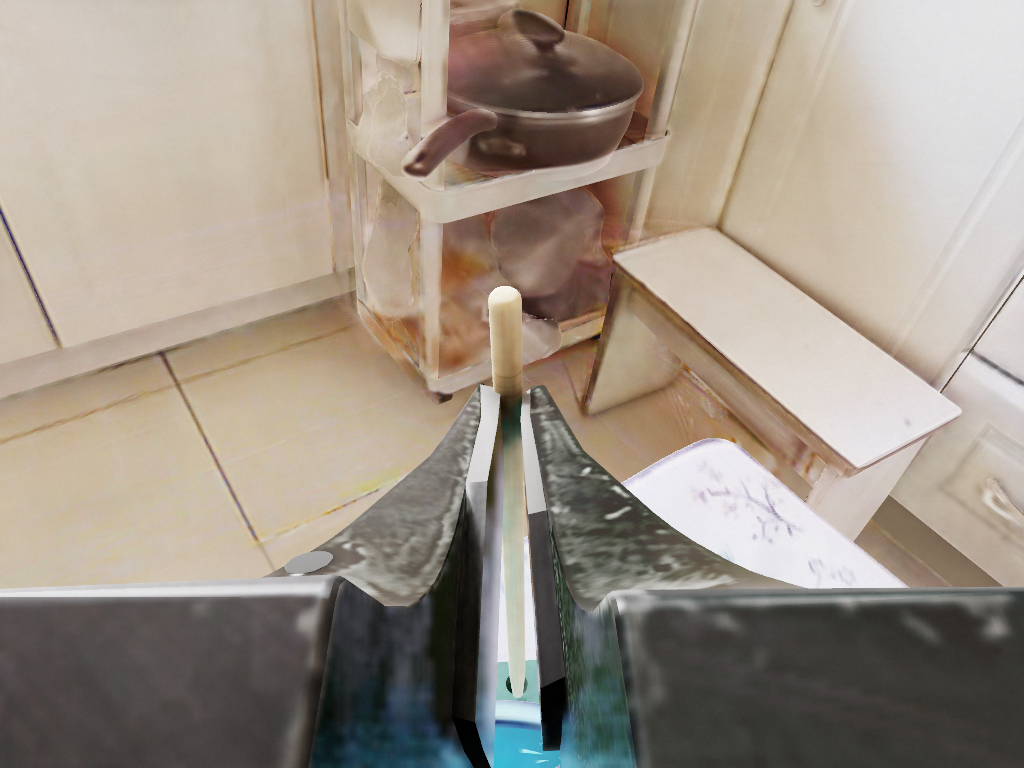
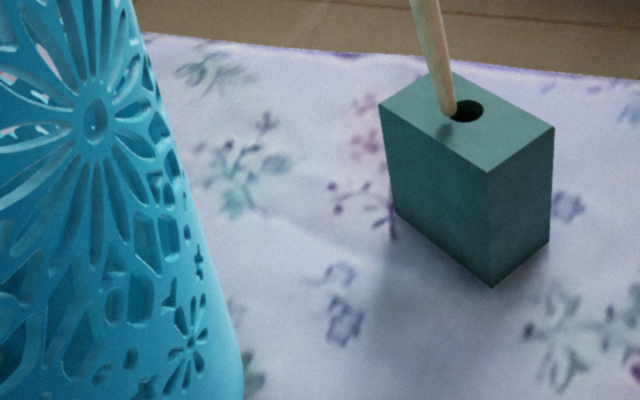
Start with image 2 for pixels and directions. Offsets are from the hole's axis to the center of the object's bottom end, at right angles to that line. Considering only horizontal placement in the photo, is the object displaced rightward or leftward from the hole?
It's displaced leftward.
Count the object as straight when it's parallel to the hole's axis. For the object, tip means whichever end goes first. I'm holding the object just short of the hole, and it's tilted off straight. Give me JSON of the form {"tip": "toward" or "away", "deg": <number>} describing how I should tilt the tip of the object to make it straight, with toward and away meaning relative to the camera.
{"tip": "away", "deg": 2.5}
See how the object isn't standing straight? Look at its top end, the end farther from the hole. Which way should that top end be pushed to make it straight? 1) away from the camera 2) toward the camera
2
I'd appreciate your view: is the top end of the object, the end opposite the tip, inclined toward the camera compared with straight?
No
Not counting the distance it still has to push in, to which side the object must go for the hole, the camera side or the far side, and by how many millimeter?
To the far side, 2.7 mm.
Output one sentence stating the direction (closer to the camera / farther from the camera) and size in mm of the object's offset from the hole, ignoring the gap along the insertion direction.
The object is 2.7 mm closer to the camera.
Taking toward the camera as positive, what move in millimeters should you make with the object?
-2.7 mm
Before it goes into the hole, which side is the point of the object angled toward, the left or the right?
It's angled toward the right.
